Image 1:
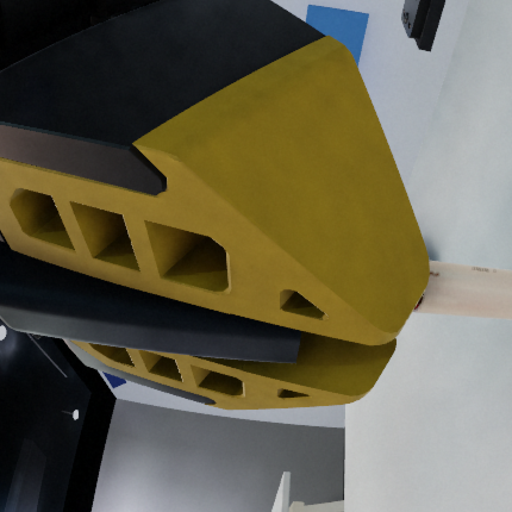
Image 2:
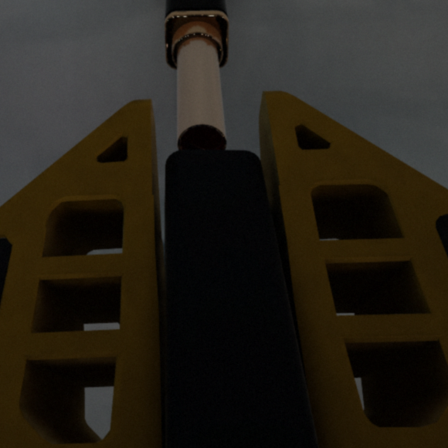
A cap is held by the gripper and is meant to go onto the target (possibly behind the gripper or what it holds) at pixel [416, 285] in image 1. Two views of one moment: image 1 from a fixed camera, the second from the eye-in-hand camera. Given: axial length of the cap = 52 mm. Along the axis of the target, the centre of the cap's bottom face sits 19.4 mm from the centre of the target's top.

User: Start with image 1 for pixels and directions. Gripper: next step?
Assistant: Swing the cap's back end 3 degrees up in the image, pivoting on its leading end. Move the cap 6 mm up in the image and 3 mm away from the camera. Then push it straight on.
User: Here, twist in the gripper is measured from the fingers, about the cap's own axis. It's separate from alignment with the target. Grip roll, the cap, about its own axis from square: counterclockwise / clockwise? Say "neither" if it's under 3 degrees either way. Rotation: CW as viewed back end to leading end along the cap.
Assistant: clockwise
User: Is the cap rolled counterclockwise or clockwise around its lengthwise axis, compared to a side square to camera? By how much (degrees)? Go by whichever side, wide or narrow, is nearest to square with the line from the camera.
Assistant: counterclockwise, 28 degrees
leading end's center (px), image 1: (299, 308)
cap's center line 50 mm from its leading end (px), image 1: (18, 280)
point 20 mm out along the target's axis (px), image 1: (299, 272)
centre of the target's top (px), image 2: (201, 144)
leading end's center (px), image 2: (211, 188)
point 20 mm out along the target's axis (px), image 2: (205, 219)
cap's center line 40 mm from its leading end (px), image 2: (234, 422)
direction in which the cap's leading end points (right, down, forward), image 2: [0.02, -0.49, 0.87]
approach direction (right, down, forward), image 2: [0.04, -0.52, 0.85]
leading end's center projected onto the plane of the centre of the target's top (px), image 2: (207, 116)
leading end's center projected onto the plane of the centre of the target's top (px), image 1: (417, 320)
